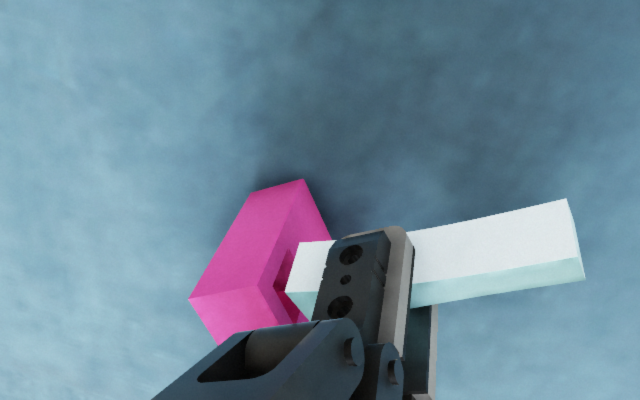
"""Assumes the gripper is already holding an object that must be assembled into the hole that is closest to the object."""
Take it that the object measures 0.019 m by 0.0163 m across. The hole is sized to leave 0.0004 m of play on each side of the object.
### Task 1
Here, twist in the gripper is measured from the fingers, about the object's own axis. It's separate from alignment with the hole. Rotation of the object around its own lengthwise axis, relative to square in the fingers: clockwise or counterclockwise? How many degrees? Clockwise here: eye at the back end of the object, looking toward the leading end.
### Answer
0°

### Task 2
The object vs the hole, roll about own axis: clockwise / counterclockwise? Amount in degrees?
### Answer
Counterclockwise, 11°

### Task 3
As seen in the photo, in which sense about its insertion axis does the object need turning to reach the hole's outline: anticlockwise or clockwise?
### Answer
clockwise

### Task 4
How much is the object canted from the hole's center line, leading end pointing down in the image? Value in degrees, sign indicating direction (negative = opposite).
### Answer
0

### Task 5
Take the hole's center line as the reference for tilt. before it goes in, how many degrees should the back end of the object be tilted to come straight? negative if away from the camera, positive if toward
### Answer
-7°

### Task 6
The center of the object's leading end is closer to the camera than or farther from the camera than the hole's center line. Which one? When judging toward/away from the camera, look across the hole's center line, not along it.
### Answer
Closer

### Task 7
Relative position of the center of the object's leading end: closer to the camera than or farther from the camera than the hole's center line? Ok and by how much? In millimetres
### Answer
Closer, 6.5 mm
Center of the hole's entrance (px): [291, 285]
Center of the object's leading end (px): [305, 282]
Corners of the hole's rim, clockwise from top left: [288, 246], [308, 285], [295, 327], [272, 286]
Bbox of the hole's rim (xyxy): [272, 246, 308, 327]
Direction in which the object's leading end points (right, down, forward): [-0.86, 0.23, 0.46]
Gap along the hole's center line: 8.0 mm
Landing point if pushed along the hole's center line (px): [282, 287]
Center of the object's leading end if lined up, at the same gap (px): [314, 281]
